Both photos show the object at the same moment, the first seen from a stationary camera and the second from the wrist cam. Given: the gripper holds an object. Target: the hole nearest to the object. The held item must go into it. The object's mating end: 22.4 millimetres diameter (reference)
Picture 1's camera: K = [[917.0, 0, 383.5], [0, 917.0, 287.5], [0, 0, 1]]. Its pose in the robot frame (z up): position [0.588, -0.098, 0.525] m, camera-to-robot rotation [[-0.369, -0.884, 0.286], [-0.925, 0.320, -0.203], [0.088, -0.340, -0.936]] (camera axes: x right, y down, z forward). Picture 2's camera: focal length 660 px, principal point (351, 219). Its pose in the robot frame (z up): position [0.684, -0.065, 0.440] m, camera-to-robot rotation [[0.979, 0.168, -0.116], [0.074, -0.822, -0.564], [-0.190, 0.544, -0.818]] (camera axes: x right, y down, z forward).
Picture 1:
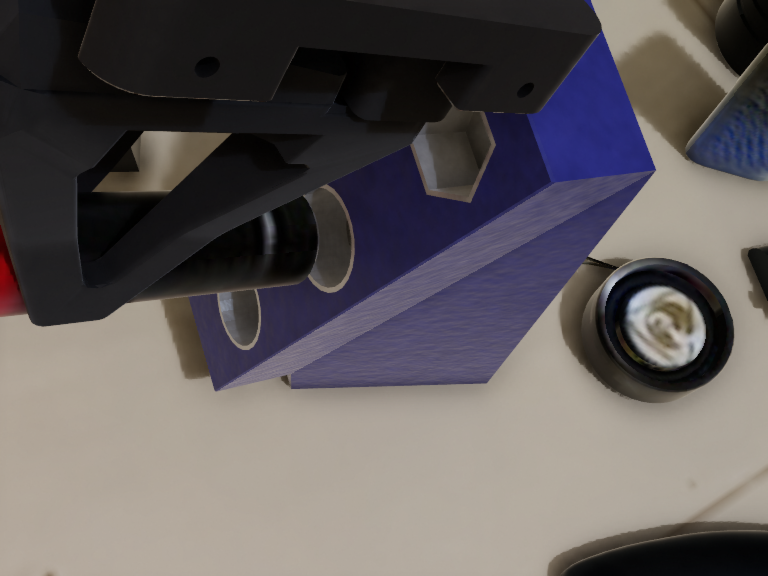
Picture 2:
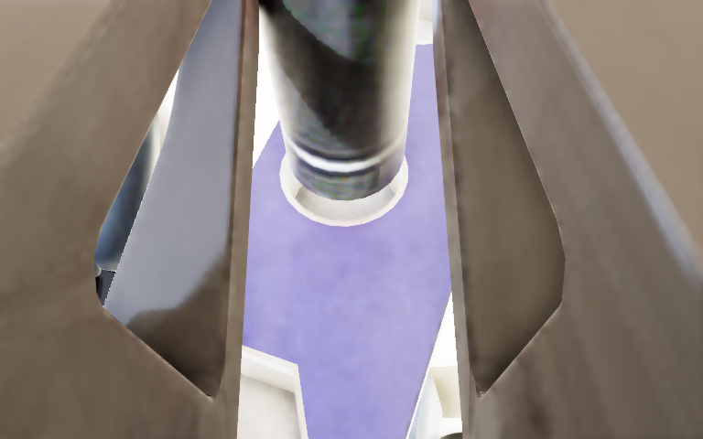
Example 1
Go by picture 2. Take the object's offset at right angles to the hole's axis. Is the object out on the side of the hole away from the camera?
No
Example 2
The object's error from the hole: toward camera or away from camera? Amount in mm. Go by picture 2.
Toward camera, 1.6 mm.
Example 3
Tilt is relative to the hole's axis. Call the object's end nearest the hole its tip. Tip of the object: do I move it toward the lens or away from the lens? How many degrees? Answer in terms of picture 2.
Toward the lens, 6°
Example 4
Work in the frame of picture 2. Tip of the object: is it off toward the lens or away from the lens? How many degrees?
Away from the lens, 6°
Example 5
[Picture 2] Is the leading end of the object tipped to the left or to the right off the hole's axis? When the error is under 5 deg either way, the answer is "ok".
ok
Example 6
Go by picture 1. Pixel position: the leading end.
(294, 236)
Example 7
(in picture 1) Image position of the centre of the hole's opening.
(323, 238)
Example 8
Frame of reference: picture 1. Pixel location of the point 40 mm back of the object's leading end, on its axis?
(132, 247)
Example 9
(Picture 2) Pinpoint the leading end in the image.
(345, 153)
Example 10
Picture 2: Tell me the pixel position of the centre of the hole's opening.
(343, 171)
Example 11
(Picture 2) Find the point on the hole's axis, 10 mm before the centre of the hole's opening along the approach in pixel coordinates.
(342, 140)
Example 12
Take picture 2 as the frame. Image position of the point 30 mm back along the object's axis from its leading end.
(340, 49)
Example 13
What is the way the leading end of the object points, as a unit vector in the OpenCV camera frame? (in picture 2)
[0.02, 0.43, 0.90]
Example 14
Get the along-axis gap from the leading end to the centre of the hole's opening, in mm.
8.1 mm
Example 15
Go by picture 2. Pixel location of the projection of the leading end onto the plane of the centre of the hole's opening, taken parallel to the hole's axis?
(346, 177)
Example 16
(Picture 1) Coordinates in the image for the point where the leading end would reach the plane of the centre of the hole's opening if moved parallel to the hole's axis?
(324, 232)
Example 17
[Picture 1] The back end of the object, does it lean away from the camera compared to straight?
No
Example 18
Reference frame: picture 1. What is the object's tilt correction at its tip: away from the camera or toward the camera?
The tip needs 5° toward the camera.
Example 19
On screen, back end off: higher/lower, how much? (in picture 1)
Higher, 3°
